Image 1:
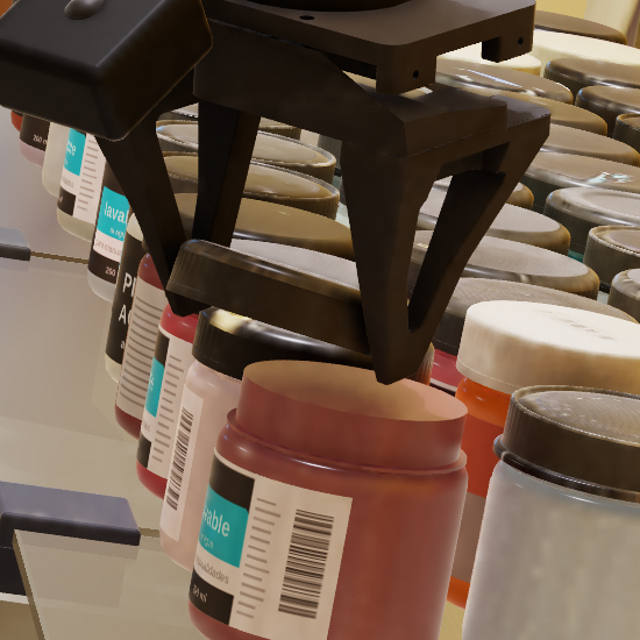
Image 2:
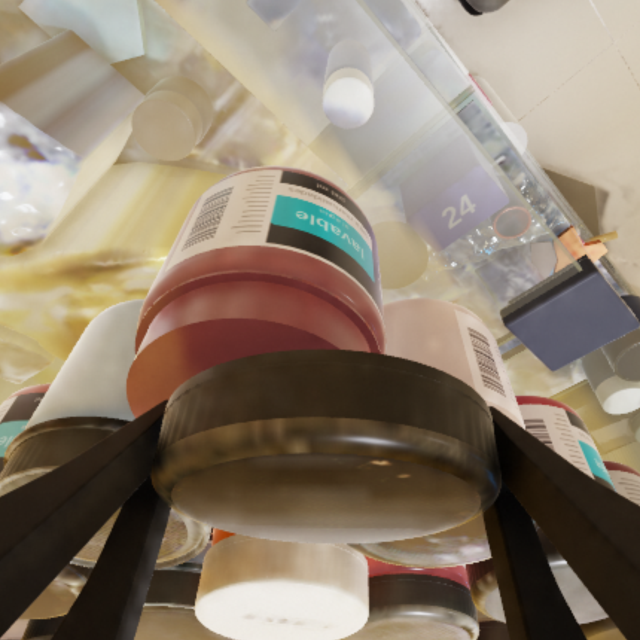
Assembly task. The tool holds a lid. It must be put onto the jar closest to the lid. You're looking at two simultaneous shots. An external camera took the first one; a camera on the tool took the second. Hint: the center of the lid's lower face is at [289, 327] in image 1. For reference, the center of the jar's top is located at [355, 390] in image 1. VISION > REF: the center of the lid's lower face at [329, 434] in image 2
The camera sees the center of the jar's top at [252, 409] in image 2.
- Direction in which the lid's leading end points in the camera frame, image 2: [0.01, -0.77, 0.64]
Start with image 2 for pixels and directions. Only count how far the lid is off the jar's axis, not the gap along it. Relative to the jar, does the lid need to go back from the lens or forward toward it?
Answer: Back from the lens, 10.5 mm.
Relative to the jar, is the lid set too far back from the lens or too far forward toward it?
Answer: Too far forward toward the lens, 10.5 mm.
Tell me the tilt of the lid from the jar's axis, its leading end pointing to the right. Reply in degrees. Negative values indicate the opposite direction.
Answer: -1
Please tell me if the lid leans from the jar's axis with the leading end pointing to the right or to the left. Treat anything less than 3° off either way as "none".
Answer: none
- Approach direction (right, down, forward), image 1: [-0.18, 0.96, 0.20]
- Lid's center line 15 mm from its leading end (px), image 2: [326, 506]
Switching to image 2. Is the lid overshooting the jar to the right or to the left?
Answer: right
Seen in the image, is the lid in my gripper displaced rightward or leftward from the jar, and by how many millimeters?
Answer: Rightward, 18.3 mm
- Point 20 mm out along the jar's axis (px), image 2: [238, 484]
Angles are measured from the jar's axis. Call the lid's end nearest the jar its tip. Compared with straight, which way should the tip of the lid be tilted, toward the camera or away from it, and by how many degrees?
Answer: Away from the camera, 12°
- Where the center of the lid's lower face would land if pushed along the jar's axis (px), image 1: [280, 373]
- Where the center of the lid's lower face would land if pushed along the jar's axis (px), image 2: [330, 388]
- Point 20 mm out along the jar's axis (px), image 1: [369, 318]
